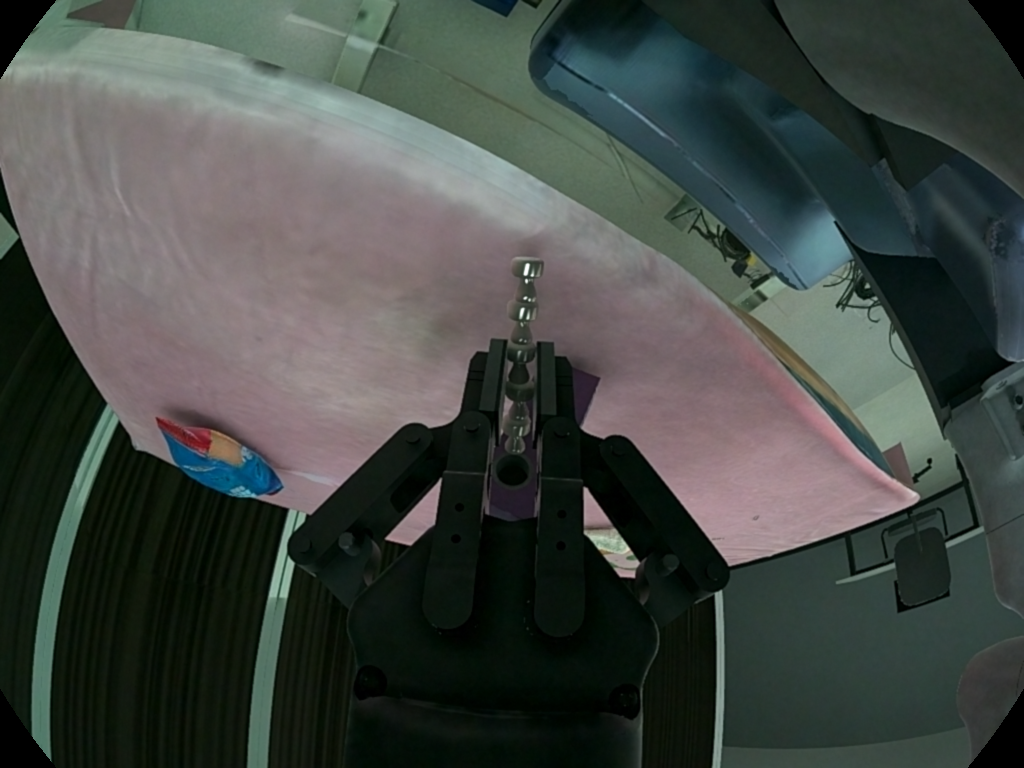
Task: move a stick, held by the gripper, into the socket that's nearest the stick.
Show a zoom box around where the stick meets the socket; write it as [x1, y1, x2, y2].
[380, 360, 590, 570]
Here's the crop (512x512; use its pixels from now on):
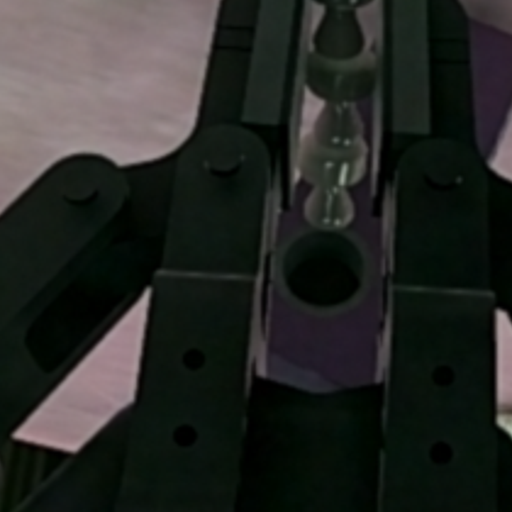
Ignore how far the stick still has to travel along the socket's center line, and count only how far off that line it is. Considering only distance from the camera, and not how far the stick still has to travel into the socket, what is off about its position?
It is too close to the camera
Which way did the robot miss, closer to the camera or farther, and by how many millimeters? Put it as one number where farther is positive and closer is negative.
-4.9 mm
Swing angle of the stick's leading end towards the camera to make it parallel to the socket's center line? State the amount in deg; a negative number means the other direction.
-31
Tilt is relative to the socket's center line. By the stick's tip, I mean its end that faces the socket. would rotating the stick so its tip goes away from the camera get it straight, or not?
yes
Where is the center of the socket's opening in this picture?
x=323, y=268
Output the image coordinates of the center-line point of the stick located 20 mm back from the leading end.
x=333, y=122
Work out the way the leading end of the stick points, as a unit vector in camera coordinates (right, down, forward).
[-0.04, 0.91, 0.42]
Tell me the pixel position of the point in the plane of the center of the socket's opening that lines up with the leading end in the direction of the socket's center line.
x=325, y=289
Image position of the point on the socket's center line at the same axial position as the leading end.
x=325, y=195
